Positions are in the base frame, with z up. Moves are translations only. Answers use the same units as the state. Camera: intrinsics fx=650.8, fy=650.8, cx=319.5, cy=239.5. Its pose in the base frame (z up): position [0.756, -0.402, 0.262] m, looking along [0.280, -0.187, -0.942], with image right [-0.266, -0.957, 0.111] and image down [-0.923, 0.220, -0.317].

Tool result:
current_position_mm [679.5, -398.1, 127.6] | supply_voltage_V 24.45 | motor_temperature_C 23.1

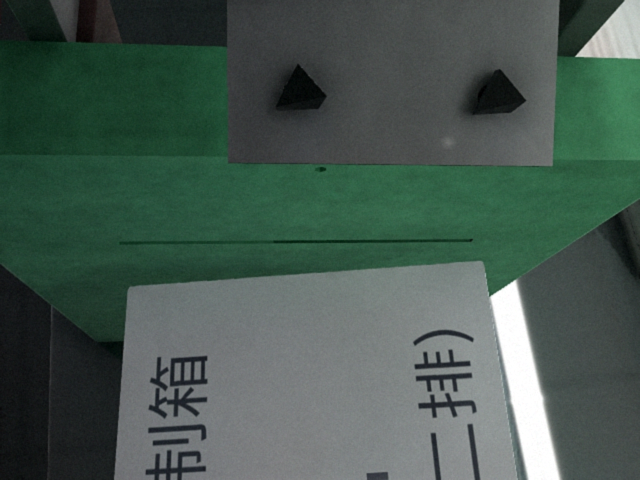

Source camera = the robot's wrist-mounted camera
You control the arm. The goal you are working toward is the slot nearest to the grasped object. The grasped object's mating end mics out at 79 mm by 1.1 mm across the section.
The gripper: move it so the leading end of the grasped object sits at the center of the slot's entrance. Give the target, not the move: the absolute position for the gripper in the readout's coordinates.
[686.7, -399.5, 127.6]
